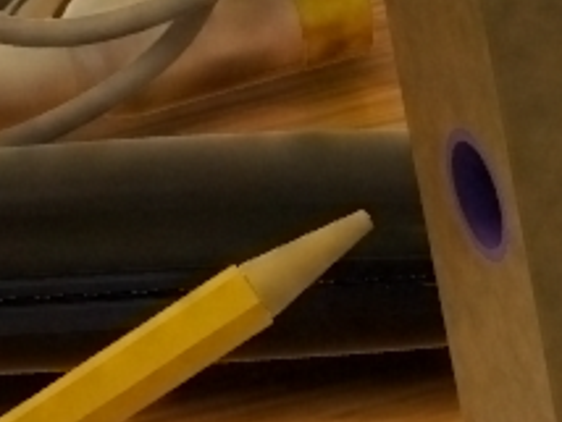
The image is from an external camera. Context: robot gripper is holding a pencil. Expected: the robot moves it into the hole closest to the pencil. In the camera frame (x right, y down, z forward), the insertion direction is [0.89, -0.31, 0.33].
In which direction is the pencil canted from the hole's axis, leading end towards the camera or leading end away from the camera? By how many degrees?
towards, 15 degrees

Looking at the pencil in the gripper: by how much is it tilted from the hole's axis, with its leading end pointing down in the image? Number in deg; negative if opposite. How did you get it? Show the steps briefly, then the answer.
Leading end at (368, 217)
30 mm back along its center line: (131, 372)
If it were straight, that would be at (108, 300)
The difference has a component of 76.2 px down in the image
At about 9.54 px/mm, that's 76.2 / 9.54 = 8.0 mm
Its tail end leans asin(8.0 / 30) = 15° that way, so its leading end points up in the image
=> -15

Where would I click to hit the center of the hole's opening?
(477, 195)

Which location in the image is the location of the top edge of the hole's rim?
(459, 140)

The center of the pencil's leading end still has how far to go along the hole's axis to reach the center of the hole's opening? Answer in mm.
12.9 mm

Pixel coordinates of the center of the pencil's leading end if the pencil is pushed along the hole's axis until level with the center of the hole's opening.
(477, 183)
